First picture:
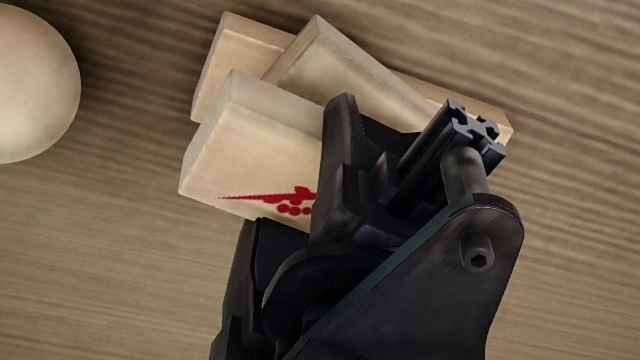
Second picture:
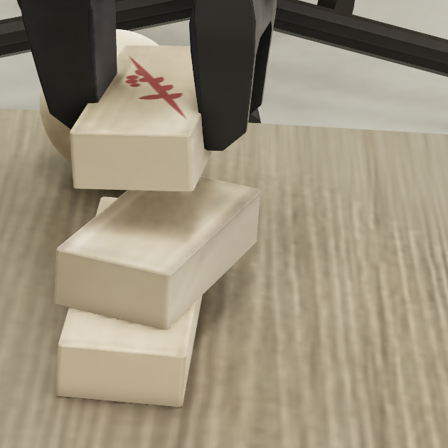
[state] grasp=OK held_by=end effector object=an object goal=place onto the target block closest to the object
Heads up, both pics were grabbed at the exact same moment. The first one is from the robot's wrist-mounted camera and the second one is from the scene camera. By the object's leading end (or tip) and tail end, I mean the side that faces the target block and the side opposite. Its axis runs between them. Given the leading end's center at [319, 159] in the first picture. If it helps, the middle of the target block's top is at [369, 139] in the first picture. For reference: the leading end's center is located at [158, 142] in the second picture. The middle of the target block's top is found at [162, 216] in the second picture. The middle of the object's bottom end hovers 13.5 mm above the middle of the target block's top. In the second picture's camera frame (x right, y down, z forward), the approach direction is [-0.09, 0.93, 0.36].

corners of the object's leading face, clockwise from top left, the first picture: [232, 66], [451, 162], [390, 235], [183, 155]
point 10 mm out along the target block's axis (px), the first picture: [374, 159]
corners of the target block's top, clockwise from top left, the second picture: [53, 247], [154, 164], [263, 188], [170, 273]
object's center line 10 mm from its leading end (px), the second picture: [156, 104]
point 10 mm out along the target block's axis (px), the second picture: [164, 178]
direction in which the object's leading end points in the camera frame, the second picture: [0.03, 0.93, 0.38]
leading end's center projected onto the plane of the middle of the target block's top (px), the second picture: [155, 193]
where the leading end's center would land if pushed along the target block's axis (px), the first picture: [315, 132]

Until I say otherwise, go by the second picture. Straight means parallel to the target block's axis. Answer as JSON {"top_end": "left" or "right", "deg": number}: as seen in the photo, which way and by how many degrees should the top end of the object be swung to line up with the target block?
{"top_end": "right", "deg": 6.7}

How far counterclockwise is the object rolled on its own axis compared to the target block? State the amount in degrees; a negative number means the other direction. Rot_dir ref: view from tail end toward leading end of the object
+11.4

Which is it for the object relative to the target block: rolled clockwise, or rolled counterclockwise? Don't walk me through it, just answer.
counterclockwise

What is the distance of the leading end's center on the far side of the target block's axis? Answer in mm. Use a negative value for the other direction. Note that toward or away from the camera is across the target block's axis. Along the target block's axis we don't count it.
+14.7

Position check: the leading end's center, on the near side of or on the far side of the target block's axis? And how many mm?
14.7 mm to the far side

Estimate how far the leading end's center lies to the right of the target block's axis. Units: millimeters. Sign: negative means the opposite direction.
-2.0

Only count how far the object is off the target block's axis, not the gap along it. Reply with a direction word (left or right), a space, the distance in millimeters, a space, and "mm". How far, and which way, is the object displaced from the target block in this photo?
left 2.0 mm
